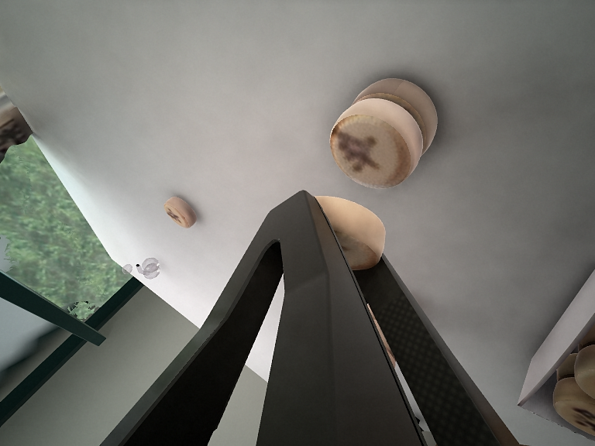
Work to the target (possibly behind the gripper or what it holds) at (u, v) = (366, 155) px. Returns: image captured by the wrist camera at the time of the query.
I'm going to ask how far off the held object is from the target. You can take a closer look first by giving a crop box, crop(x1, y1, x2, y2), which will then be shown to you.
crop(230, 20, 500, 290)
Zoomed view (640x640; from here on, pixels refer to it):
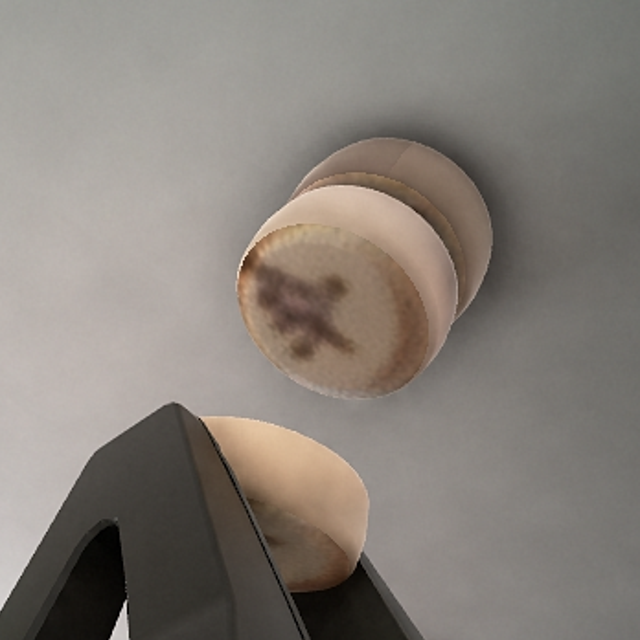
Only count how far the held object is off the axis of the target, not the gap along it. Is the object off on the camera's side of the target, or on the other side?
the other side
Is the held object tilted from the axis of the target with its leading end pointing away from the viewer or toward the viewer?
Toward
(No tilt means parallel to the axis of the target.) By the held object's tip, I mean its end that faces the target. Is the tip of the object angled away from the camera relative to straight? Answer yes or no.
no
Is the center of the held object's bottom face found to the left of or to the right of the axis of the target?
Right
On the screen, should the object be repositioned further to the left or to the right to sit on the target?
It should be repositioned further to the left.
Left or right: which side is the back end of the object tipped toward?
Right
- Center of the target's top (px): x=324, y=321
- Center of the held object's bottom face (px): x=257, y=473
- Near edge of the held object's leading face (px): x=301, y=426
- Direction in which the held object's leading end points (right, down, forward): [0.30, -0.86, 0.42]
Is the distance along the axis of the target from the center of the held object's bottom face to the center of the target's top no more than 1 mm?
No
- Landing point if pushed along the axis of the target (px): x=327, y=376
